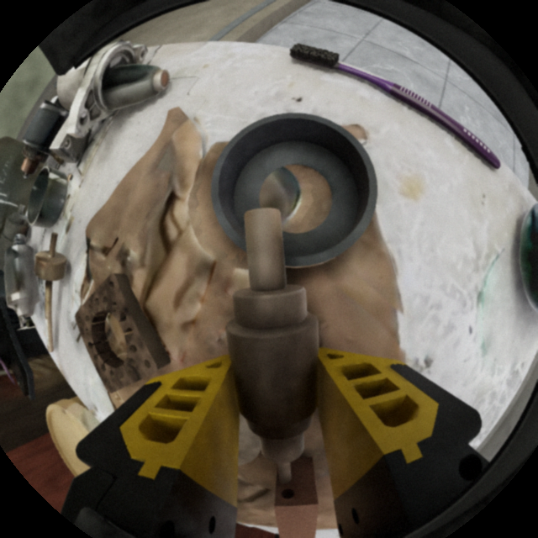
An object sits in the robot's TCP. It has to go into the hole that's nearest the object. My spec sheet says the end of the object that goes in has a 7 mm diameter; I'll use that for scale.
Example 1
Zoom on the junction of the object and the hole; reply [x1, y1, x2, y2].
[240, 420, 340, 520]
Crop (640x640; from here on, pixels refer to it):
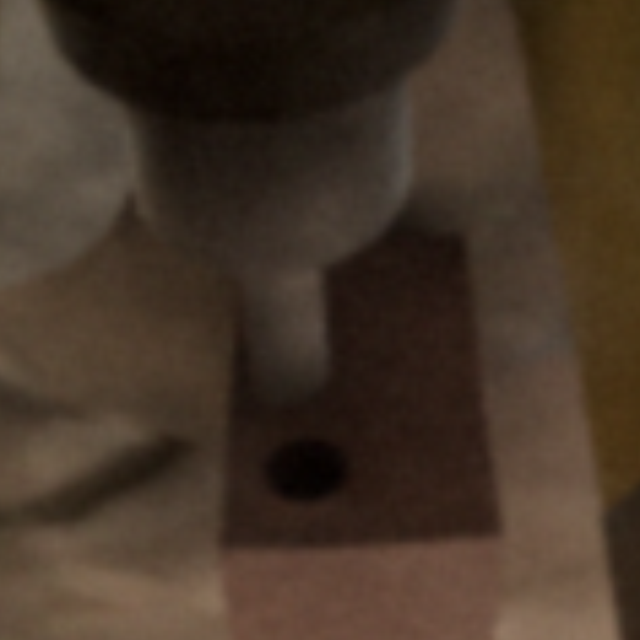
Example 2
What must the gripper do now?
Tilt the object's tail end 5 degrees away from the camera, pivoting on its leading end. Move the object 1 mm right and 11 mm towards the camera. Then push it straight in.
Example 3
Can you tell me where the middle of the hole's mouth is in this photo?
(306, 470)
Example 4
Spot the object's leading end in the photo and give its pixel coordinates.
(290, 379)
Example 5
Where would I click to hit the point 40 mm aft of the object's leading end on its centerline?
(267, 123)
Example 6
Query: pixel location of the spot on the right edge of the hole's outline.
(351, 465)
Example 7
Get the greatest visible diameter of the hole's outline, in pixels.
89 px
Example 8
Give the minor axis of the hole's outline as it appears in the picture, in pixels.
62 px
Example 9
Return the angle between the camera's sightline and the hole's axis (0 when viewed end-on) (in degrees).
34 degrees
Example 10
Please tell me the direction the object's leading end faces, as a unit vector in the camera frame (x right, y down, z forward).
[0.08, 1.00, 0.05]
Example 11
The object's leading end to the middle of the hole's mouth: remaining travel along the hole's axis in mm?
2 mm
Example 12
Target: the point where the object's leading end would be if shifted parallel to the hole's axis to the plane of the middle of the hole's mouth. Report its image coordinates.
(291, 388)
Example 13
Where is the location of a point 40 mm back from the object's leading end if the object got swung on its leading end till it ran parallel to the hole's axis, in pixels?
(264, 94)
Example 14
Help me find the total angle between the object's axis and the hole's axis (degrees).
5 degrees
